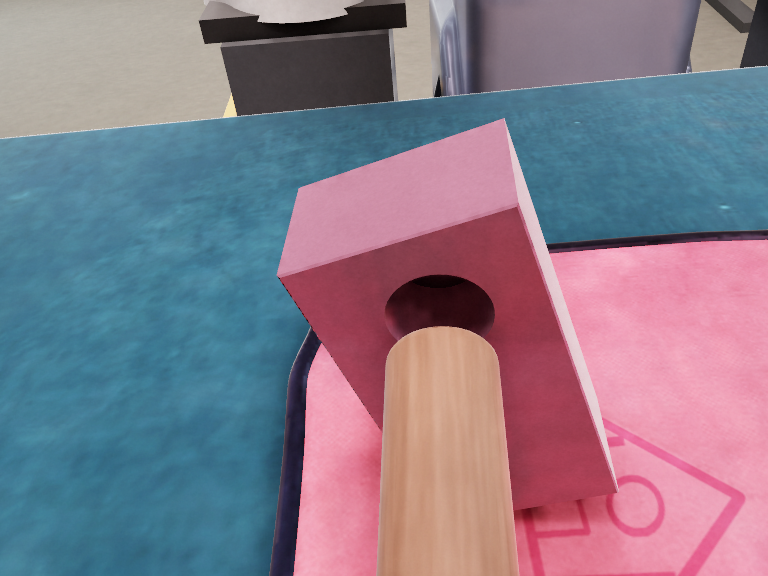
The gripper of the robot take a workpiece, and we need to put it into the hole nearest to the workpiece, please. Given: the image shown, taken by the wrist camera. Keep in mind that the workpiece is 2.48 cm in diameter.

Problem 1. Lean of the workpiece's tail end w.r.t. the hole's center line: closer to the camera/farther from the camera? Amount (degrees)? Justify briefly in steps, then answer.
If it were straight, the workpiece would be seen about 47° from end-on
It's seen about 52° from end-on
Its tail end leans 52 - 47 = 5° farther from the camera, so its leading end points closer to the camera
Answer: farther, 5 degrees
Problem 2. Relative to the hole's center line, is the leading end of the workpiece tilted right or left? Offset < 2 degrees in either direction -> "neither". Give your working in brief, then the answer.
Leading end at (441, 356)
30 mm back along its center line: (444, 479)
If it were straight, that would be at (443, 472)
The difference has a component of 0.9 px right
At about 5.22 px/mm, that's 0.9 / 5.22 = 0.2 mm
Its tail end leans asin(0.2 / 30) = 0° that way
Answer: neither
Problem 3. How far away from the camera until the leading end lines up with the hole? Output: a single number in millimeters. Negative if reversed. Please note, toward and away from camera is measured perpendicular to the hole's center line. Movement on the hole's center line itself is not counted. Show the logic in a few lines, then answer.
Leading end at (441, 356), hole at (439, 316)
Gap along the axis ≈ 12.4 mm
Pushed straight in, it lands at (440, 318)
Its miss has a component of 1.6 px farther from the camera
Scale that way ≈ 3.05 px/mm
Offset = 1.6 / 3.05 = 0.5 mm
Answer: -0.5
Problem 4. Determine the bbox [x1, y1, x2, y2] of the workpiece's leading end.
[388, 321, 495, 388]
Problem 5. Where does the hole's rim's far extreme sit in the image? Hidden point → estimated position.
(440, 354)
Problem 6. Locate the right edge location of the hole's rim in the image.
(494, 315)
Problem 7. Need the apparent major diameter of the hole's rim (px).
110 px
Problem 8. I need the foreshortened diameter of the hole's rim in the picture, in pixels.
79 px
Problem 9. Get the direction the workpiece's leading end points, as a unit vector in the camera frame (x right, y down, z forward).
[0.04, -0.72, 0.69]
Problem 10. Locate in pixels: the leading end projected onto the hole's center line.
(439, 355)
